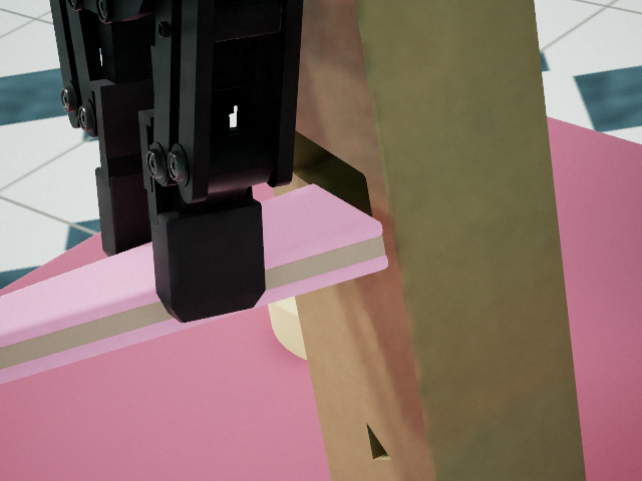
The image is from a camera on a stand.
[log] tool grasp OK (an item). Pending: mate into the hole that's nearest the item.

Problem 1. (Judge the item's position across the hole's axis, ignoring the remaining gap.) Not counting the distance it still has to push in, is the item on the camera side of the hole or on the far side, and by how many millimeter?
On the camera side, 13.1 mm.
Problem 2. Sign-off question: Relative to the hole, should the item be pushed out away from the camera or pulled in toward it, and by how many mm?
Out away from the camera, 13.1 mm
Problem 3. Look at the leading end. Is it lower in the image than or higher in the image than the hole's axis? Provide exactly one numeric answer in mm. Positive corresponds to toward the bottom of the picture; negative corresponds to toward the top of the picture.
10.8
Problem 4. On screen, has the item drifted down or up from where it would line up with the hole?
Down
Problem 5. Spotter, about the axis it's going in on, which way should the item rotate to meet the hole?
Clockwise
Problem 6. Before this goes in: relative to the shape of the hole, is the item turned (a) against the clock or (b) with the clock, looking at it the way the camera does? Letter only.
a
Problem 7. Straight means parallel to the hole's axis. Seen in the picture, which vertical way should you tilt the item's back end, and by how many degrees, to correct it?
Down, 5°
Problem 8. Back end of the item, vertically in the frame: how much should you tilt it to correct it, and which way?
5°, down
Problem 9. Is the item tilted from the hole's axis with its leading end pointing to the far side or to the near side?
Near side
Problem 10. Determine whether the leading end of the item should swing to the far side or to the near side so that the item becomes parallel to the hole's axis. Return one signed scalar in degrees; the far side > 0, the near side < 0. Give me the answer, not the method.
3
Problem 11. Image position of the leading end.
(352, 223)
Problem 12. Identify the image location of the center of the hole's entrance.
(327, 174)
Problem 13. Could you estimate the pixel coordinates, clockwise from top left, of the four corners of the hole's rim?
(282, 122), (365, 175), (374, 228), (292, 172)
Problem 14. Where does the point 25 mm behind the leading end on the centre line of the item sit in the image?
(232, 262)
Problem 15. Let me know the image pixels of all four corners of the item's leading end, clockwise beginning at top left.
(316, 181), (382, 220), (390, 268), (324, 225)
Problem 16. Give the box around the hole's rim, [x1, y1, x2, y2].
[282, 122, 374, 228]
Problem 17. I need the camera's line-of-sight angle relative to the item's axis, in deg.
70
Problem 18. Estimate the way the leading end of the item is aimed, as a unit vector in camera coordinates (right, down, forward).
[0.90, -0.29, 0.33]
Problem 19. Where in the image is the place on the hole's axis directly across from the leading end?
(306, 183)
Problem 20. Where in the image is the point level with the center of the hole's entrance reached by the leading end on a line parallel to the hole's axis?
(373, 213)
